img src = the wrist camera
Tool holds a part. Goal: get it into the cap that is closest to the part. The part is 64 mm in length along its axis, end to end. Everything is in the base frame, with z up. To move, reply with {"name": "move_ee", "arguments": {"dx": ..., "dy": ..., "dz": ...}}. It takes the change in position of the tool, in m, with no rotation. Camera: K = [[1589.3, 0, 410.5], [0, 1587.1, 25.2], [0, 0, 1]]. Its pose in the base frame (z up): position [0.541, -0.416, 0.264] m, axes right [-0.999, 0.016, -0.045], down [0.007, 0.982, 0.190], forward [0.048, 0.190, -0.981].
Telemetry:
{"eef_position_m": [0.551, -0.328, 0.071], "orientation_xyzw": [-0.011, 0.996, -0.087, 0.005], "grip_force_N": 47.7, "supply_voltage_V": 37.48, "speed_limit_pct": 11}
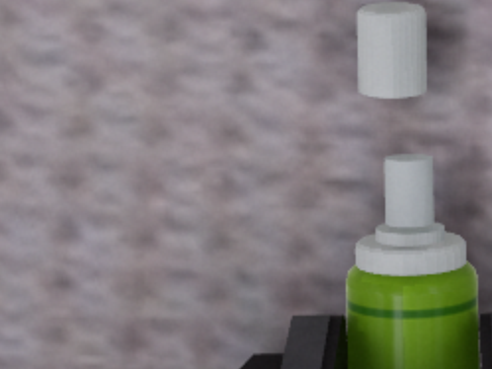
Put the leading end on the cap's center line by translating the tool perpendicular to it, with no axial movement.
{"name": "move_ee", "arguments": {"dx": 0.002, "dy": 0.000, "dz": -0.005}}
